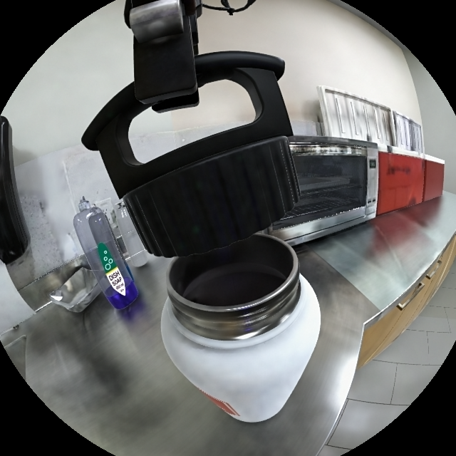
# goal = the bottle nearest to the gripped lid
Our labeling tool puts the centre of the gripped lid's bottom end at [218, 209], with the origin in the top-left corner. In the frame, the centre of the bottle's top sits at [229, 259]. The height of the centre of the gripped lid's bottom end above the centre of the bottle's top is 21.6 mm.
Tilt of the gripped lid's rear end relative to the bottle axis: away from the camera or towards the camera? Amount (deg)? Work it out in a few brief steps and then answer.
If it were straight, the gripped lid would be seen about 75° from end-on
It's seen about 74° from end-on
Its rear end leans 75 - 74 = 1° towards the camera, so its bottom points away from the camera
Answer: towards, 1 deg
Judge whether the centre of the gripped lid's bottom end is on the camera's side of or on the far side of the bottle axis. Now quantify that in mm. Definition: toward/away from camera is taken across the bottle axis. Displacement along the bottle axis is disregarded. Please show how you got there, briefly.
Bottom at [218, 209], bottle at [229, 259]
Gap along the axis ≈ 21.6 mm
Pushed straight on, it lands at [226, 253]
Its miss has a component of 6.6 px away from the camera
Scale that way ≈ 1.1 px/mm
Offset = 6.6 / 1.1 = 6.0 mm
Answer: far side, 6.0 mm
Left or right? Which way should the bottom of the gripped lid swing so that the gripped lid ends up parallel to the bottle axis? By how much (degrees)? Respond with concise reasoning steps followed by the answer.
Bottom at [218, 209]
30 mm back along its center line: [194, 141]
If it were straight, that would be at [207, 138]
The difference has a component of 13.2 px left
At about 2.52 px/mm, that's 13.2 / 2.52 = 5.2 mm
Its rear end leans asin(5.2 / 30) = 10° that way, so its bottom points right
Answer: left, 10 deg
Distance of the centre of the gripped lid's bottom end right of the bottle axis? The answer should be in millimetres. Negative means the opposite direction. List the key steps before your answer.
Bottom at [218, 209], bottle at [229, 259]
Gap along the axis ≈ 21.6 mm
Pushed straight on, it lands at [226, 253]
Its miss has a component of 1.9 px left
Scale that way ≈ 2.19 px/mm
Offset = 1.9 / 2.19 = 0.9 mm
Answer: -0.9
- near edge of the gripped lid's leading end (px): [225, 249]
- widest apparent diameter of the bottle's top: 135 px
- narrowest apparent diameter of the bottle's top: 76 px
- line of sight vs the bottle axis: 59 deg
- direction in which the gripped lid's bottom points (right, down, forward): [0.32, 0.86, 0.39]
